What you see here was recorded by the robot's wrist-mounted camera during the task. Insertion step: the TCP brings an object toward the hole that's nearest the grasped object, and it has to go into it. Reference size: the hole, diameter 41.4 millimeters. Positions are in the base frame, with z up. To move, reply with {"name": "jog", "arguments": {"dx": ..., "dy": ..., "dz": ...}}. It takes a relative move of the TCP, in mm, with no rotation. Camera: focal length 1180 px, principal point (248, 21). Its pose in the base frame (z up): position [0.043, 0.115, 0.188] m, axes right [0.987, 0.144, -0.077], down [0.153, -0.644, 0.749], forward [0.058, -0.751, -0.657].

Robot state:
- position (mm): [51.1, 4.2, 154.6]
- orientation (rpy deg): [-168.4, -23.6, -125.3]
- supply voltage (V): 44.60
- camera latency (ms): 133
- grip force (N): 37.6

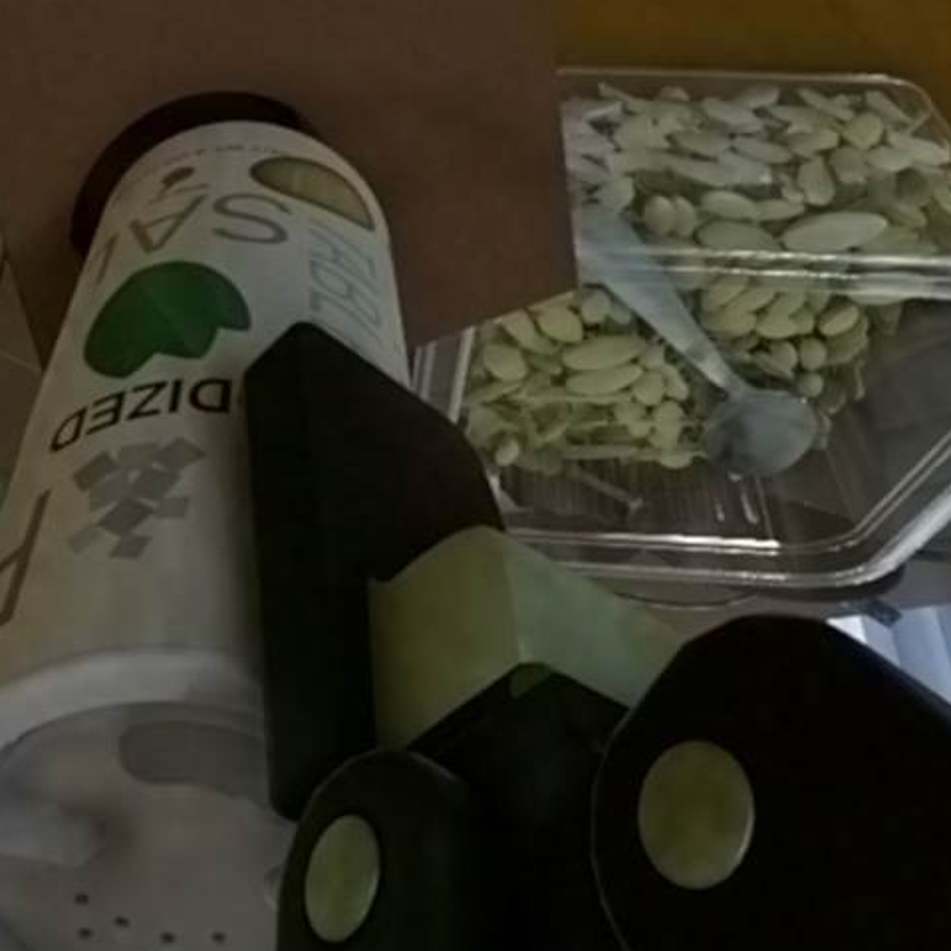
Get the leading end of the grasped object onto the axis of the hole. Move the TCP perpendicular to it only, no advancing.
{"name": "jog", "arguments": {"dx": -2.2, "dy": 0.3, "dz": 0.6}}
